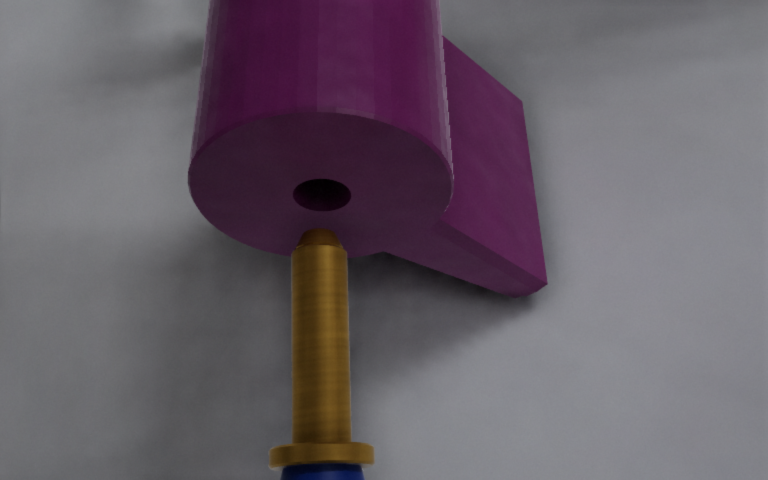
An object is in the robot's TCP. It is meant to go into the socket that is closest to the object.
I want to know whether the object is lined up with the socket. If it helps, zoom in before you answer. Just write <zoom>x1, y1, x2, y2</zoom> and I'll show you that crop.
<zoom>140, 110, 510, 480</zoom>
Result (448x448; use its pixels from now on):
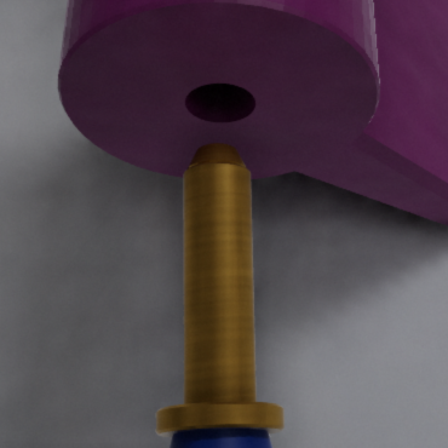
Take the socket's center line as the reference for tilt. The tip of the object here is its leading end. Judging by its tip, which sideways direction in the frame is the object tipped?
Left
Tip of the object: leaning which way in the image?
Left
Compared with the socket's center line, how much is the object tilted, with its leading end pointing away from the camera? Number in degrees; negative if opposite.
-11
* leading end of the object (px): (216, 148)
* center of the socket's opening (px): (220, 103)
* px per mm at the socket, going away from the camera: 4.5
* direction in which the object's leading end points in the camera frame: [-0.04, -0.94, 0.34]
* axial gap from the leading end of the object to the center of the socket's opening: 6.4 mm
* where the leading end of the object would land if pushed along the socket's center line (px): (217, 104)
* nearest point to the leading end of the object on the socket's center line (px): (219, 148)
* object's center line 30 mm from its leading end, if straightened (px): (211, 393)
